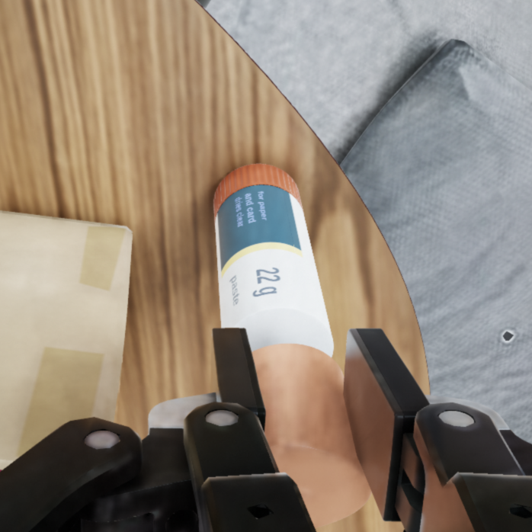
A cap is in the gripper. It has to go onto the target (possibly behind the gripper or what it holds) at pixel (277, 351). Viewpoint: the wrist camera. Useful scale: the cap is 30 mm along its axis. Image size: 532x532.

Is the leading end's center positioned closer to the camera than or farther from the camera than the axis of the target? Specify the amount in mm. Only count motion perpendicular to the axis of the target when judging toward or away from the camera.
closer, 2 mm
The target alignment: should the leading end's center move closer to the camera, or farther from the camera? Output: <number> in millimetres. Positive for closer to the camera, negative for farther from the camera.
-2
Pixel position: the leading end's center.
[283, 389]
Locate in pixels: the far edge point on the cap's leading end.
[289, 431]
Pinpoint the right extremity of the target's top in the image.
[334, 344]
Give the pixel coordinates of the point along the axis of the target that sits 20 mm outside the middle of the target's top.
[286, 409]
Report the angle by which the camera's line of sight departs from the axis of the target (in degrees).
41°
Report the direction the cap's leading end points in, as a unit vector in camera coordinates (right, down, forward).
[0.02, -0.57, 0.82]
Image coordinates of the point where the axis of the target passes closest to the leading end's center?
[284, 395]
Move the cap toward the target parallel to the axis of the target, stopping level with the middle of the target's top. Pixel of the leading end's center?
[276, 345]
